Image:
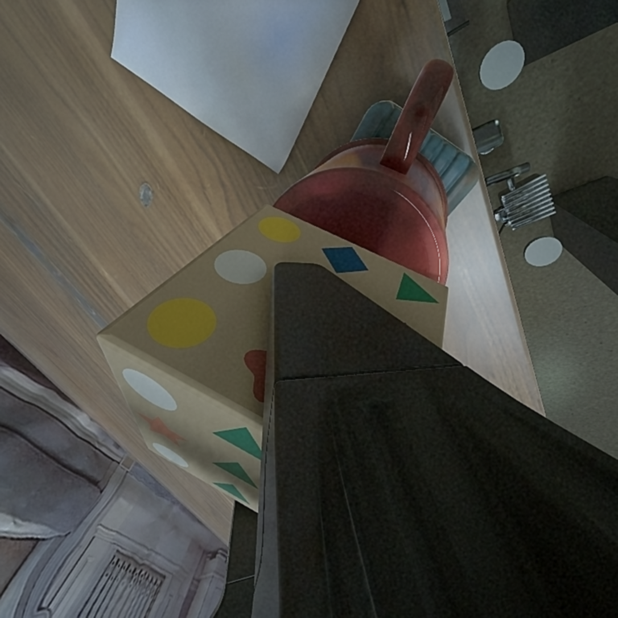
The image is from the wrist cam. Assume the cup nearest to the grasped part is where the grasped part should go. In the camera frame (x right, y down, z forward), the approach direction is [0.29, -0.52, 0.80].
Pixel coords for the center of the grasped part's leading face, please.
[326, 308]
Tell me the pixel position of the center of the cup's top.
[344, 272]
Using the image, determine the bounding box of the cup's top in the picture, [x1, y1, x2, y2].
[257, 168, 446, 347]
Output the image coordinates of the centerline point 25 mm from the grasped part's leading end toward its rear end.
[296, 362]
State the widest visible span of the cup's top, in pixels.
192
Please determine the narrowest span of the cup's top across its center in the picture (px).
176
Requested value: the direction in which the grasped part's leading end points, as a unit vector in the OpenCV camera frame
[0.38, -0.61, 0.69]
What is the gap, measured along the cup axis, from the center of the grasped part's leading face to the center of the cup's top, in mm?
29
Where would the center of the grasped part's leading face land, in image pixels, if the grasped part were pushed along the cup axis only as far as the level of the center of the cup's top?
[343, 273]
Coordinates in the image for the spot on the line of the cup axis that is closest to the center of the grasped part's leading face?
[327, 308]
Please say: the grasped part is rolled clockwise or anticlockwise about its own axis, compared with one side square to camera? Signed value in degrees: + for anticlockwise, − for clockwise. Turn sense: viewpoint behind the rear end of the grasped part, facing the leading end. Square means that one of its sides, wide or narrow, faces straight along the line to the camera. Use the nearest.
4
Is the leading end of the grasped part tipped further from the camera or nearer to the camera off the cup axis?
nearer
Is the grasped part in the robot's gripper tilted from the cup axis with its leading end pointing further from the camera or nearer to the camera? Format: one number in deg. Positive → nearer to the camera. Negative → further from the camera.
10
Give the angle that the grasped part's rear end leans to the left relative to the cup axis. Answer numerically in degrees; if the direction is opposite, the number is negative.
3
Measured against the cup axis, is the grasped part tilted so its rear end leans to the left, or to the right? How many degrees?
3° left
